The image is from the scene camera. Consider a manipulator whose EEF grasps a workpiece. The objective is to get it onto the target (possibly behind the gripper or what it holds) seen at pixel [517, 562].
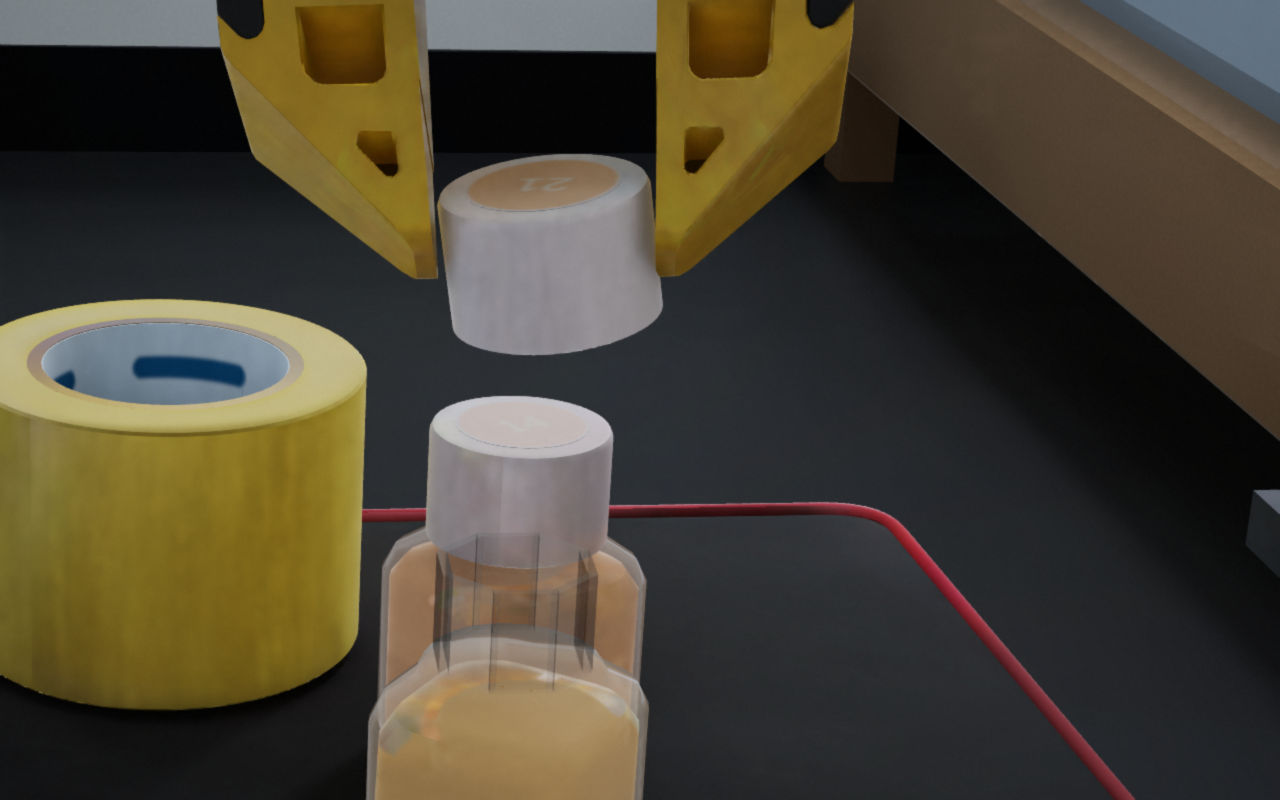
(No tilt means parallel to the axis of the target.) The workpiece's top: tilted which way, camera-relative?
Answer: Toward the camera.

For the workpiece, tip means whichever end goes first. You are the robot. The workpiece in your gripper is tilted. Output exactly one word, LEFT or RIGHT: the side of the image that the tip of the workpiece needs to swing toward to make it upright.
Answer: LEFT

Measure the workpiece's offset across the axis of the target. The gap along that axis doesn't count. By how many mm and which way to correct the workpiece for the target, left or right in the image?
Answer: 3.8 mm left

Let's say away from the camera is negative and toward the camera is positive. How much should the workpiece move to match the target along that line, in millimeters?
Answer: -1.0 mm
